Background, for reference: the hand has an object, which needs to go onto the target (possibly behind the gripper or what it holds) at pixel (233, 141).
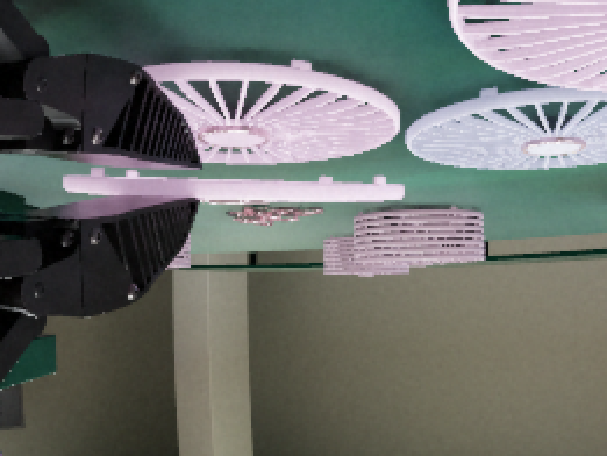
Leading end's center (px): (233, 173)
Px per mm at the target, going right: 2.3
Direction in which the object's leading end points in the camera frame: [0.03, -1.00, 0.01]
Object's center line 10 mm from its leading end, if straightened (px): (233, 197)
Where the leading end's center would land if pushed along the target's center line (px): (234, 139)
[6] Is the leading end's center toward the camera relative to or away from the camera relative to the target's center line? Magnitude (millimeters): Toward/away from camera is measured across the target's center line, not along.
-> Can't tell exactly from this view: probably between 10.0 mm toward and 9.0 mm away. I'd look again from closer, or from another side.
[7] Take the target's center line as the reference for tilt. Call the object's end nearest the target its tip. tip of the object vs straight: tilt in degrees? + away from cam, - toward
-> -10°
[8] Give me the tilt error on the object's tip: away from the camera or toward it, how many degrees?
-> Toward the camera, 10°
